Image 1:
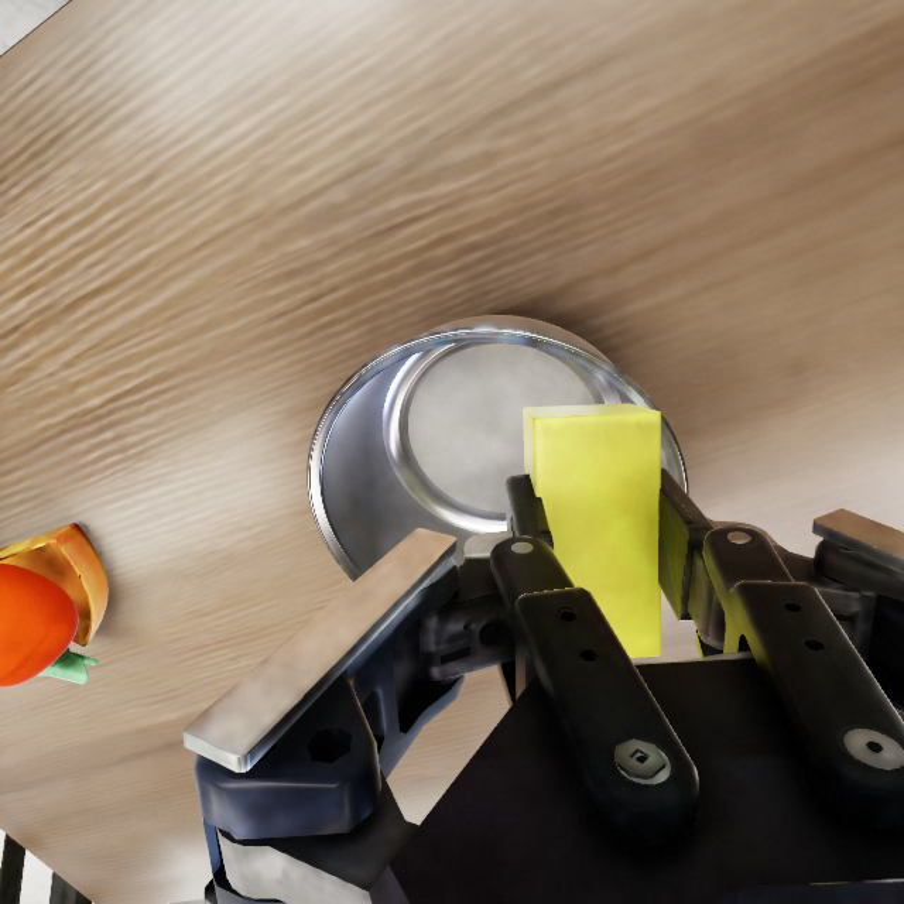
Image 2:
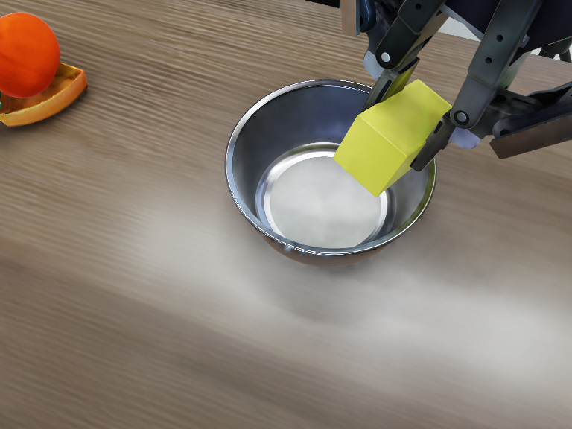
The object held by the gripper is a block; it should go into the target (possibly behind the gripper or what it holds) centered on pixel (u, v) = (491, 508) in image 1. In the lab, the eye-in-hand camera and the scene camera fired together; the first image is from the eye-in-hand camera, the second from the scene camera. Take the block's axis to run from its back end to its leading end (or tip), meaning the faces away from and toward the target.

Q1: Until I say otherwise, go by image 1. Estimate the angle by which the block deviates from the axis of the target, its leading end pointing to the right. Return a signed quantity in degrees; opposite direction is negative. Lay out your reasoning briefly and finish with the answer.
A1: Leading end at (578, 511)
20 mm back along its center line: (592, 531)
If it were straight, that would be at (580, 557)
The difference has a component of 10.1 px to the right
At about 4.06 px/mm, that's 10.1 / 4.06 = 2.5 mm
Its back end leans asin(2.5 / 20) = 7° that way, so its leading end points to the left
Answer: -7
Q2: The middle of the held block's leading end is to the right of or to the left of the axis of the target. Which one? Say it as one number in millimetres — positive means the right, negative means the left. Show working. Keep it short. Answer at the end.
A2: Leading end at (578, 511), target at (491, 508)
Gap along the axis ≈ 15.5 mm
Pushed straight in, it lands at (576, 481)
Its miss has a component of 83.8 px to the right
Scale that way ≈ 3.3 px/mm
Offset = 83.8 / 3.3 = 25.4 mm
Answer: 25.4
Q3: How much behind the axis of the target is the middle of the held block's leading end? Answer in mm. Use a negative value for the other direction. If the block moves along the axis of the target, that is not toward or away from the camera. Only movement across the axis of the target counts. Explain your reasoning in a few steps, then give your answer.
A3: Image 1: leading end at (578, 511), target at (491, 508)
Image 2: leading end at (383, 155), target at (330, 157)
Let g be the gap along the axis, d the offset away from image 1's camera, and s the offset to the right in image 1
s ≈ 25.4 mm
In image 1 it looks -3.0 mm out along the axis: 0.58 g + 0.81 d - 0.09 s = -3.0
In image 2 it looks 3.7 mm out along the axis: 0.58 g - 0.63 d - 0.51 s = 3.7
Solving: g = 15.6 mm, d = -12.1 mm
Answer: -12.1
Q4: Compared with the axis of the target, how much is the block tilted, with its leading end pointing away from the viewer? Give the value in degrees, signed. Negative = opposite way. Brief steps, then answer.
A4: Leading end at (578, 511)
20 mm back along its center line: (592, 531)
If it were straight, that would be at (580, 557)
The difference has a component of 22.9 px toward the viewer
At about 3.17 px/mm, that's 22.9 / 3.17 = 7.2 mm
Its back end leans asin(7.2 / 20) = 21° that way, so its leading end points away from the viewer
Answer: 21
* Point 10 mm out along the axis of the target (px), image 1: (488, 528)
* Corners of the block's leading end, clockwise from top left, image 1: (522, 407), (630, 402), (631, 610), (529, 615)
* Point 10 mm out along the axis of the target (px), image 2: (331, 146)
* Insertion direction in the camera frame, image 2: [0.02, 0.48, 0.88]
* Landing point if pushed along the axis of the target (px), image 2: (379, 172)
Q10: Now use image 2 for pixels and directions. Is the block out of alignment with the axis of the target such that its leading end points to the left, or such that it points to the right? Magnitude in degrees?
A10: Left, 18°
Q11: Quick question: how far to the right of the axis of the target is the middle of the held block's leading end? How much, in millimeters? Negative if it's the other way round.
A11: 27.9
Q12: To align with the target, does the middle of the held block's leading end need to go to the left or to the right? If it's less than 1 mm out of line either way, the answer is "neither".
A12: Left
